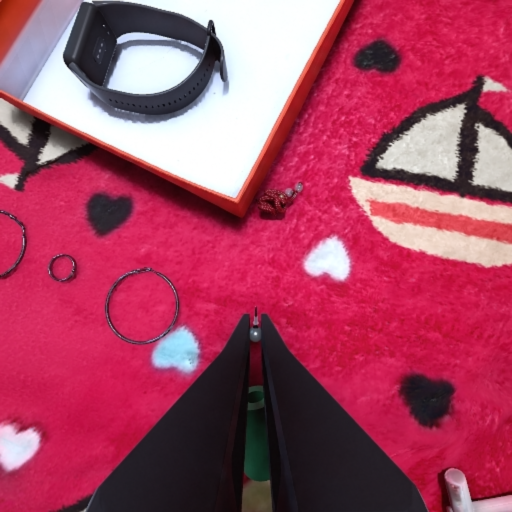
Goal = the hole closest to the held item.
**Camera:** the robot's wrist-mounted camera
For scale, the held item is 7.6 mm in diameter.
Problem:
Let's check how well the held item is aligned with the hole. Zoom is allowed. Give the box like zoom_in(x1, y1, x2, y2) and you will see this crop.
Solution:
zoom_in(140, 240, 320, 420)
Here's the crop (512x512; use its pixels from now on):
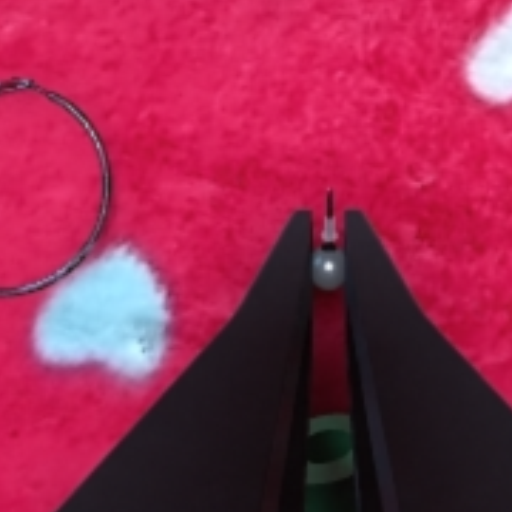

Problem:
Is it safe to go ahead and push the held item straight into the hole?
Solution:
Not yet. Swing the held item's rear end 8 deg left and 14 deg to the far side, pivoting on its leading end. Shift the held item 4 mm left. Then slide it straight in.

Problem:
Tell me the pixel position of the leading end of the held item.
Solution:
(328, 287)

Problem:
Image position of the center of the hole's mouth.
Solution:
(326, 445)

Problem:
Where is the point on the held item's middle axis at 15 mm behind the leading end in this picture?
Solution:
(329, 206)

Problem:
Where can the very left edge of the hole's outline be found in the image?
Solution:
(298, 451)

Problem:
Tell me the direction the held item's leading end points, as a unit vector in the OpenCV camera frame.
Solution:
[-0.02, 0.99, 0.15]

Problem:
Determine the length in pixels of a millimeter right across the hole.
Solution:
5.9

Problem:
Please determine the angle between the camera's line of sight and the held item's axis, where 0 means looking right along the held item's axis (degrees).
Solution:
59 deg

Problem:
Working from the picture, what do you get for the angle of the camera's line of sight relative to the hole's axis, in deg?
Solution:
61 deg

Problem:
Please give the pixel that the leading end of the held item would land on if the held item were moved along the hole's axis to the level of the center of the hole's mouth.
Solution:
(349, 439)

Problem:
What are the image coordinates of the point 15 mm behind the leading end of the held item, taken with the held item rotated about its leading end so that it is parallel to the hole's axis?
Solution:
(316, 201)

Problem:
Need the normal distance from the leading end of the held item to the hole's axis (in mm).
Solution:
4 mm
